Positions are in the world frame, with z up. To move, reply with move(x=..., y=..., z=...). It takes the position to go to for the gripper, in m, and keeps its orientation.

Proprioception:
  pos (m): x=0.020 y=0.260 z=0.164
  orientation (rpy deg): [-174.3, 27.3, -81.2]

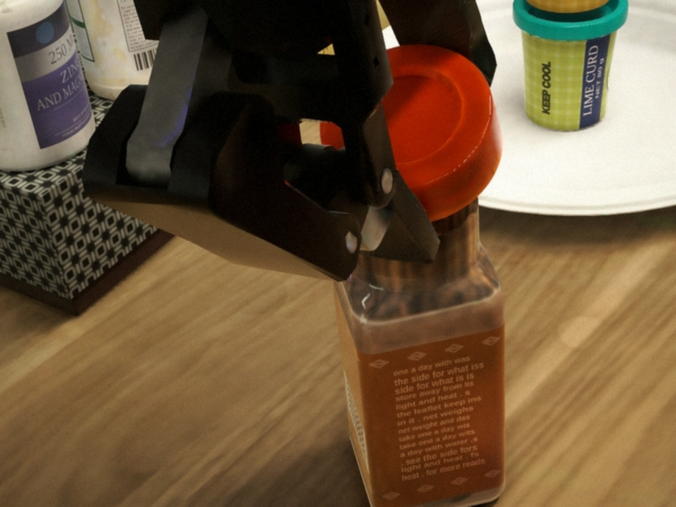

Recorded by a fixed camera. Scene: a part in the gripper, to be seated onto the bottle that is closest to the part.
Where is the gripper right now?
x=0.020 y=0.260 z=0.164

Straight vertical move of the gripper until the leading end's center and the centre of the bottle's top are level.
move(x=0.020, y=0.260, z=0.146)
